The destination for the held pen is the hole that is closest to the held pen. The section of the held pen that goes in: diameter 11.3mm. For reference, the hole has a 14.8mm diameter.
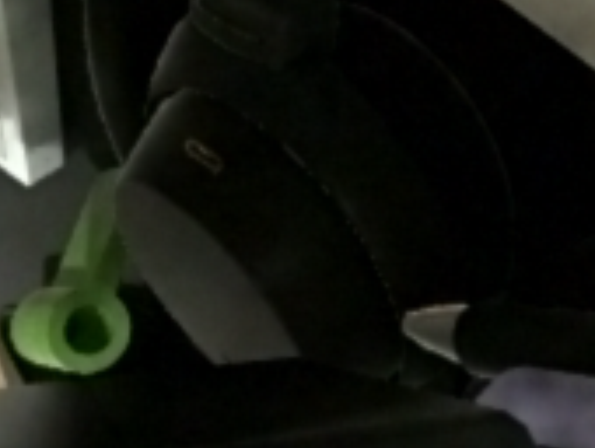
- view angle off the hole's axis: 19°
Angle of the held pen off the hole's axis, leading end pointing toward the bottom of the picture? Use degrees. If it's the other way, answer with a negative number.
-4
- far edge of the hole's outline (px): (114, 331)
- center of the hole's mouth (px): (89, 329)
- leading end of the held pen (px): (411, 324)
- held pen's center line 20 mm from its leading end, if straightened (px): (494, 328)
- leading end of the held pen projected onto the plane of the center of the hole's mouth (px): (93, 307)
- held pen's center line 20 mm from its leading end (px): (492, 337)
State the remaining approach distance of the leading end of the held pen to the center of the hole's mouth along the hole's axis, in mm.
Hard to tell at this size: probably 141 to 171 mm. A closer look would help.
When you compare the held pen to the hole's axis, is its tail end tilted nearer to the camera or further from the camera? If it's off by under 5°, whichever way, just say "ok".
ok
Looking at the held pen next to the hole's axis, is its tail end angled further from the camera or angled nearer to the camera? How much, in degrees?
1° nearer
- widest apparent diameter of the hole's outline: 53 px
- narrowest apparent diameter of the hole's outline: 49 px
